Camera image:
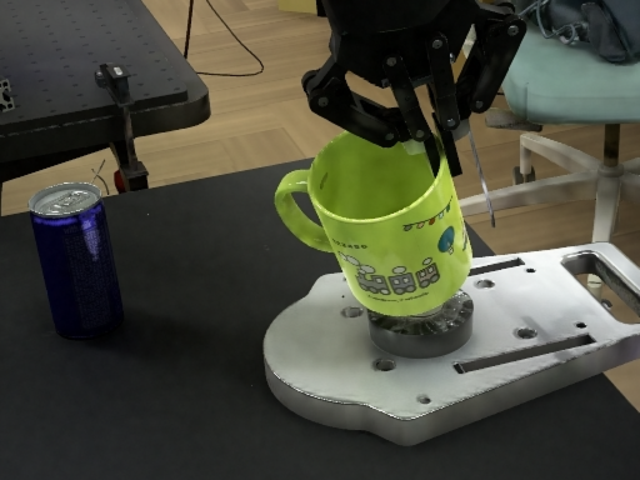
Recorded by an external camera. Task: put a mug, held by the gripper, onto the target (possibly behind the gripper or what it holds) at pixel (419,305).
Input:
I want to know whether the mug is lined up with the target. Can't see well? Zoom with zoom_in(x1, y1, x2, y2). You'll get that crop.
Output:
zoom_in(180, 30, 540, 390)
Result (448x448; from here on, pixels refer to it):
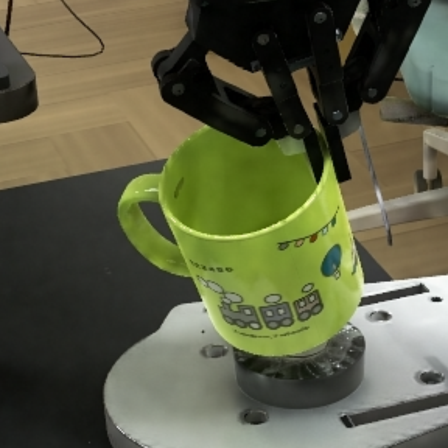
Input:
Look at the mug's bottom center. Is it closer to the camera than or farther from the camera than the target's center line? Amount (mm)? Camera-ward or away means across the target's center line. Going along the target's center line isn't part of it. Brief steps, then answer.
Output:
Bottom at (285, 293), target at (298, 342)
Gap along the axis ≈ 29.6 mm
Pushed straight on, it lands at (288, 341)
Its miss has a component of 2.3 px farther from the camera
Scale that way ≈ 0.98 px/mm
Offset = 2.3 / 0.98 = 2.3 mm
Answer: 2.3 mm farther
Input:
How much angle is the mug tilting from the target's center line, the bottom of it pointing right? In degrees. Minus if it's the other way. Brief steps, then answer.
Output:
Bottom at (285, 293)
50 mm back along its center line: (264, 233)
If it were straight, that would be at (282, 209)
The difference has a component of 18.5 px left
At about 1.96 px/mm, that's 18.5 / 1.96 = 9.4 mm
Its top leans asin(9.4 / 50) = 11° that way, so its bottom points right
Answer: +11
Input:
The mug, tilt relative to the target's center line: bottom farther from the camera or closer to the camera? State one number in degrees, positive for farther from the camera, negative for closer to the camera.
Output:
+21
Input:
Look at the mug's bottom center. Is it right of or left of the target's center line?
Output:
left
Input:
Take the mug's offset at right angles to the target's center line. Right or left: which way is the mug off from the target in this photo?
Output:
It's off to the left.
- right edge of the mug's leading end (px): (363, 281)
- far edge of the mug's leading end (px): (278, 236)
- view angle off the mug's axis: 41 degrees
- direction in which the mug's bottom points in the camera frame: [0.28, 0.63, 0.72]
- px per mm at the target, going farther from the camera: 1.0
